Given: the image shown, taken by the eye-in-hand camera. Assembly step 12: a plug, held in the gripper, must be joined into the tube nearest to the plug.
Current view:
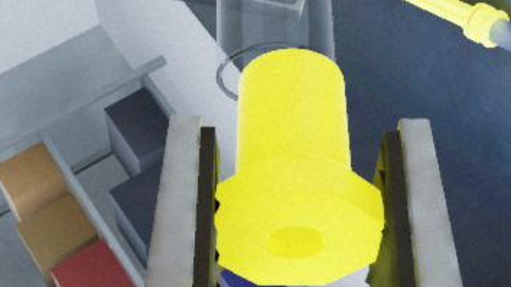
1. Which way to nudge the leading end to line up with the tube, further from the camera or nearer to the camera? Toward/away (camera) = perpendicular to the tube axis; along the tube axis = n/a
further

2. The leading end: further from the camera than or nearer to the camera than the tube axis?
nearer

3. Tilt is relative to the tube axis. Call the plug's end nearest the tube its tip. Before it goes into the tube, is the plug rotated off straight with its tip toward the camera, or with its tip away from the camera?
It's rotated with its tip away from the camera.

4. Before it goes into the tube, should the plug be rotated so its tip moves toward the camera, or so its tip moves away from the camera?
It should be rotated so its tip moves toward the camera.

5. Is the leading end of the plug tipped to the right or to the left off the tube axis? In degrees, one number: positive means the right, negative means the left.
1

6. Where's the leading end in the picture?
(291, 82)

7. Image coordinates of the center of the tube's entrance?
(276, 78)

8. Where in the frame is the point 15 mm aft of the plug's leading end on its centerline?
(293, 161)

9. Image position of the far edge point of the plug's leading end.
(292, 116)

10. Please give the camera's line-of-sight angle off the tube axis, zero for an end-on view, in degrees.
58

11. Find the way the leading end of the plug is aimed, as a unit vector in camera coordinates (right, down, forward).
[-0.02, -0.75, 0.66]

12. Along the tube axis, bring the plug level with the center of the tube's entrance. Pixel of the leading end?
(290, 67)

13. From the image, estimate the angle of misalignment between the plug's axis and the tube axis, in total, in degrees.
10
